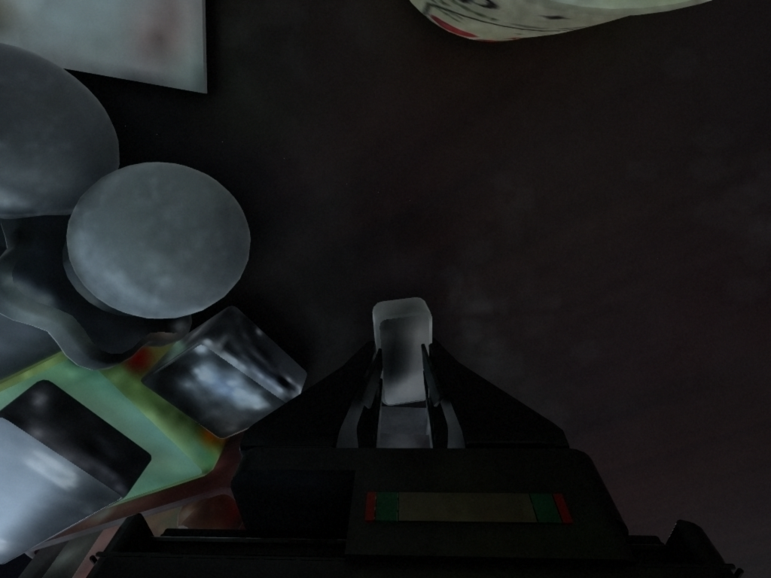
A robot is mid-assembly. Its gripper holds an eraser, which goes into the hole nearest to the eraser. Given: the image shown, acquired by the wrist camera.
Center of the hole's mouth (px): (403, 420)
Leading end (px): (404, 394)
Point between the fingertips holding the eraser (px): (404, 356)
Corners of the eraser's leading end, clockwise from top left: (380, 387), (423, 381), (430, 401), (384, 408)
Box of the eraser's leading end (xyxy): [380, 381, 430, 408]
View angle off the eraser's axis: 48.9°
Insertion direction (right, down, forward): [-0.01, 0.90, 0.44]
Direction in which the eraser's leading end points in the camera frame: [0.06, 0.90, 0.43]
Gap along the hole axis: 1.5 cm
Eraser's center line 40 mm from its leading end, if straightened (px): (408, 312)
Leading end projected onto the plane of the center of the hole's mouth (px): (403, 420)
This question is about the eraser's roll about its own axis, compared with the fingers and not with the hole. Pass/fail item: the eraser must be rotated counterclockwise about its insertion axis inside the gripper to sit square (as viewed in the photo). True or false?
False
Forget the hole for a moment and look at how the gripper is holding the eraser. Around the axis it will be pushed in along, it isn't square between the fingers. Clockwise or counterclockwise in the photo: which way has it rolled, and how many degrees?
counterclockwise, 10.1 degrees
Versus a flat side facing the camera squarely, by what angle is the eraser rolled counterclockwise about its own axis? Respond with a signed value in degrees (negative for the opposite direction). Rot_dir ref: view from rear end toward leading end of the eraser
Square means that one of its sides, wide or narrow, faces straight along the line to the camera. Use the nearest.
8.3
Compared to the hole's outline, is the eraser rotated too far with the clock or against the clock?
against
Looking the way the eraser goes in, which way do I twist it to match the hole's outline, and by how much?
Clockwise, 9.9°
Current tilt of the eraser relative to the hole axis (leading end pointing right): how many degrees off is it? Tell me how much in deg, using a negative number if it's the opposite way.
4.2
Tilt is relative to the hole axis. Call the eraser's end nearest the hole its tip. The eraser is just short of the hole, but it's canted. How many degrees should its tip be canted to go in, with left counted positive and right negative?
+4.2°
